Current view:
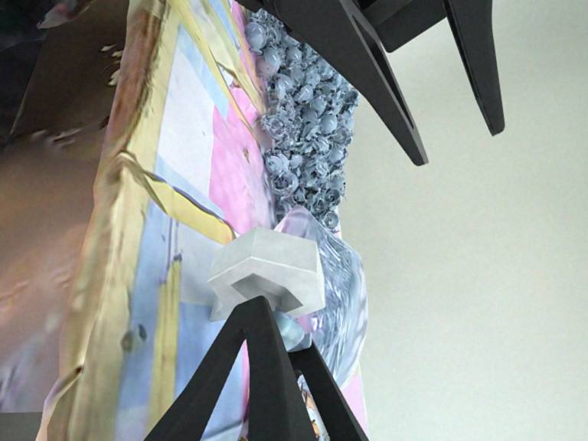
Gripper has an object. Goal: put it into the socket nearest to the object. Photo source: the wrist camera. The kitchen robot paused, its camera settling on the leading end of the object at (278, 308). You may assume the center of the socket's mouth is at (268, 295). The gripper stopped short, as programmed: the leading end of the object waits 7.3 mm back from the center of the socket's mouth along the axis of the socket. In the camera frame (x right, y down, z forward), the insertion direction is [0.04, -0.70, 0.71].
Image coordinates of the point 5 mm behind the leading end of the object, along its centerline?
(276, 318)

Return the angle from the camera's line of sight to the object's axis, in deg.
59.3

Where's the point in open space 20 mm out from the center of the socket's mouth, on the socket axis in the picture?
(263, 337)

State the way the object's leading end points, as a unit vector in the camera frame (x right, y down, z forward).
[0.08, -0.67, 0.74]

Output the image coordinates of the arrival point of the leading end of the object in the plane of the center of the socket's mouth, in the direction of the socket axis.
(279, 294)

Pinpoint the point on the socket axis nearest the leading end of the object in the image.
(266, 309)

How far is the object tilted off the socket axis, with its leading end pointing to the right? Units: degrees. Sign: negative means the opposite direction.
2.1

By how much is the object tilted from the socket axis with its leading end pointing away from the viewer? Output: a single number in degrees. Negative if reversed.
1.8

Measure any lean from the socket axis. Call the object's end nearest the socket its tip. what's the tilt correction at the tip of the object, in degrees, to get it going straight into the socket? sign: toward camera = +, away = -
+1.8°

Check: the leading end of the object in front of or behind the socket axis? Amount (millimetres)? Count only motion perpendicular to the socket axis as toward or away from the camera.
2 mm in front
